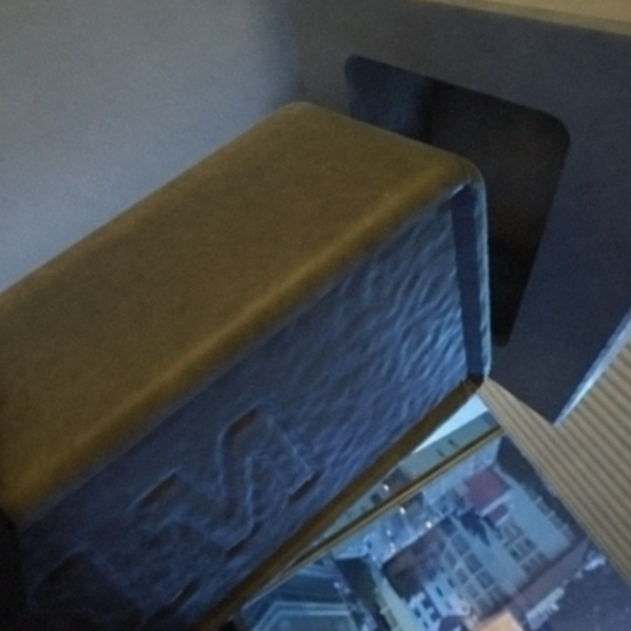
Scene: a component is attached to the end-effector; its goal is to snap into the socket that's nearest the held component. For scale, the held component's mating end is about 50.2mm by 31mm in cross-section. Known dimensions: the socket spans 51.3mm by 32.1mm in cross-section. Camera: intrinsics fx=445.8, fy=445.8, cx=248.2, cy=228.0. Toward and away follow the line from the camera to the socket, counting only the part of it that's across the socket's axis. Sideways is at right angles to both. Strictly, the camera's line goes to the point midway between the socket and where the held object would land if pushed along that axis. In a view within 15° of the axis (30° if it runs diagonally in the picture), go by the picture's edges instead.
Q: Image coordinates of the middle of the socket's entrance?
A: [432, 218]
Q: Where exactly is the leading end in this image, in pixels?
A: [410, 237]
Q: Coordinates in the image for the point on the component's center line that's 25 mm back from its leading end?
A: [289, 333]
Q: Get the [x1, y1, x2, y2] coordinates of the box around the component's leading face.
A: [319, 99, 497, 368]
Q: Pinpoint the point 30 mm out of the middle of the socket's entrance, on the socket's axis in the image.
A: [296, 339]
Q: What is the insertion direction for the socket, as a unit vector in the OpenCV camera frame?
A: [0.76, -0.60, 0.25]
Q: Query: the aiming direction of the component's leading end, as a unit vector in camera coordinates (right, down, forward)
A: [0.80, -0.57, 0.20]
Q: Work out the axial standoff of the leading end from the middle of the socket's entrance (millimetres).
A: 5.1
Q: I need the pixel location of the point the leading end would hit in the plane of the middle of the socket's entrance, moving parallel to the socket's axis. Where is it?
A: [431, 218]
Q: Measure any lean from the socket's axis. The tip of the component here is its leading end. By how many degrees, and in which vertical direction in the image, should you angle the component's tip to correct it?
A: 3° up
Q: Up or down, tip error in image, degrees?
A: Down 3°
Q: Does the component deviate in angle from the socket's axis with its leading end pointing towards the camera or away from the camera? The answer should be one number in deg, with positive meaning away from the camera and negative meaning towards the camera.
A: -2
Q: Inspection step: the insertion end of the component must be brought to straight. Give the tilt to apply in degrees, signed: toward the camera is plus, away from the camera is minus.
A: -2°
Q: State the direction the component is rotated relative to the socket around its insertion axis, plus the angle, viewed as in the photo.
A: counterclockwise, 8°
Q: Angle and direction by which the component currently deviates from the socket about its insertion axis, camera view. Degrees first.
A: 8° counterclockwise
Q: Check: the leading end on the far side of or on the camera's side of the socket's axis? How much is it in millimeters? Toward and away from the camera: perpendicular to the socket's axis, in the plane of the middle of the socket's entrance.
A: 0.2 mm to the far side
